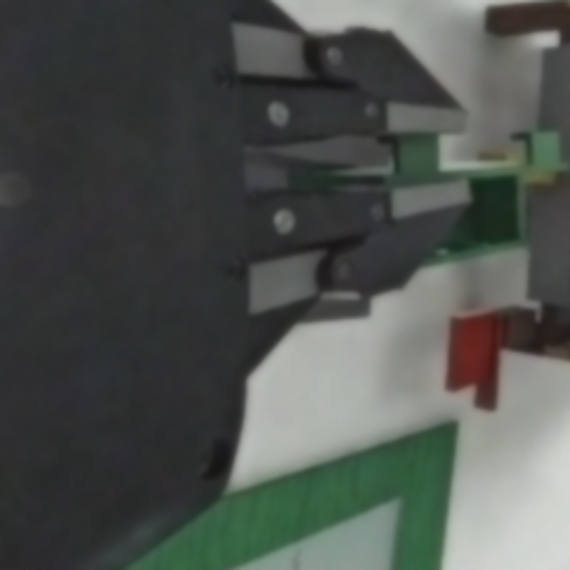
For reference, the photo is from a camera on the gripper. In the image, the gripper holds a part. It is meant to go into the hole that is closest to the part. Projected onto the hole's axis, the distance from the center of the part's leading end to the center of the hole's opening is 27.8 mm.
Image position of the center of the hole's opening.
(248, 207)
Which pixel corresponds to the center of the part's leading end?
(392, 212)
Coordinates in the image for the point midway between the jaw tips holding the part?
(418, 157)
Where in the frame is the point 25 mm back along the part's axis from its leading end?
(436, 214)
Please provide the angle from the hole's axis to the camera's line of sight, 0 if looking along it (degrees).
30.1
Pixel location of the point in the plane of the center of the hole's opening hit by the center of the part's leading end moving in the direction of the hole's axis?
(337, 208)
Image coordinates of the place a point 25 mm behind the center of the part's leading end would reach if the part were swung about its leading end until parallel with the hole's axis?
(447, 215)
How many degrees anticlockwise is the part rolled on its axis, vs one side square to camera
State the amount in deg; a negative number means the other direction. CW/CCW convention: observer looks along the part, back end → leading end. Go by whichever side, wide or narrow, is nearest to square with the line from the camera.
10.5
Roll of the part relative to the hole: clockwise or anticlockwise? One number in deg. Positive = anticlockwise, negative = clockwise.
11.3
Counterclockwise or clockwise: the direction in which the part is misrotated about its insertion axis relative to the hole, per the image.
counterclockwise
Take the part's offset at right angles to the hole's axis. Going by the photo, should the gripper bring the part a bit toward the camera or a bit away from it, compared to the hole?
A bit toward the camera, 30 mm.
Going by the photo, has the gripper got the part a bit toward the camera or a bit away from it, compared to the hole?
A bit away from the camera, 30 mm.
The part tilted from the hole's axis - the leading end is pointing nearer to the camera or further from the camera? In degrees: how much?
10.2 degrees further
